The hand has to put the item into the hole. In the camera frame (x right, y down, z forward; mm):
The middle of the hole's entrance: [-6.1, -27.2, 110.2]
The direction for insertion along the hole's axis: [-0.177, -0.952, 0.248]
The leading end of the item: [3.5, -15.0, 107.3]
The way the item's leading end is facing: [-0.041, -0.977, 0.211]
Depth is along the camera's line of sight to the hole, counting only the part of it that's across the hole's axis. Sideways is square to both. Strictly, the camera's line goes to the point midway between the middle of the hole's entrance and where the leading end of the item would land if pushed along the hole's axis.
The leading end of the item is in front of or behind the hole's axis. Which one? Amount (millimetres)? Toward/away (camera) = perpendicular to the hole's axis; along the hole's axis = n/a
Behind, 1 mm

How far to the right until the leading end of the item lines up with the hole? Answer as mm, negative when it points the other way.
-7

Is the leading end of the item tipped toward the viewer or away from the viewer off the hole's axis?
Toward

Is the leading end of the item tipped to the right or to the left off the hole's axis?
Right
